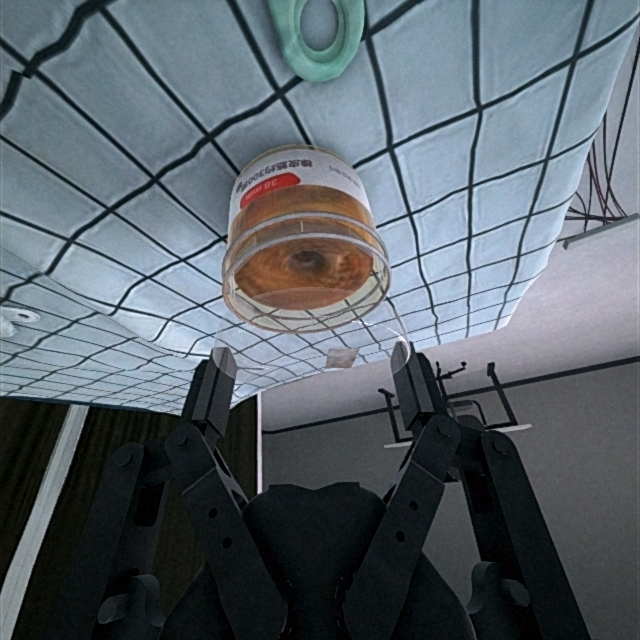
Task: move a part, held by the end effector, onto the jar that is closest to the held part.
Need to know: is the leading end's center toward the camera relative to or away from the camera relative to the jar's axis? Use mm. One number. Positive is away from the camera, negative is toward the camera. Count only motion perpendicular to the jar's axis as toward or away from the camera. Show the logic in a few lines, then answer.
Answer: Leading end at (312, 342), jar at (309, 297)
Gap along the axis ≈ 23.0 mm
Pushed straight on, it lands at (308, 301)
Its miss has a component of 3.9 px away from the camera
Scale that way ≈ 1.08 px/mm
Offset = 3.9 / 1.08 = 3.6 mm
=> 3.6

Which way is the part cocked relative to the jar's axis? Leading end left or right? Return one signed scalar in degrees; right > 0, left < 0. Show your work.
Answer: Leading end at (312, 342)
10 mm back along its center line: (312, 362)
If it were straight, that would be at (314, 362)
The difference has a component of 1.9 px left
At about 2.2 px/mm, that's 1.9 / 2.2 = 0.9 mm
Its back end leans asin(0.9 / 10) = 5° that way, so its leading end points right
=> 5

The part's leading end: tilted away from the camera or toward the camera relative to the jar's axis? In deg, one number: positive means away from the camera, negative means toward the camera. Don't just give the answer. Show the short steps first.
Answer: If it were straight, the part would be seen about 66° from end-on
It's seen about 64° from end-on
Its back end leans 66 - 64 = 2° toward the camera, so its leading end points away from the camera
=> 2

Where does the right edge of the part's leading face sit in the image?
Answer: (403, 339)

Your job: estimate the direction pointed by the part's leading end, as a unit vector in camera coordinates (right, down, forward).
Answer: [-0.03, -0.86, 0.51]
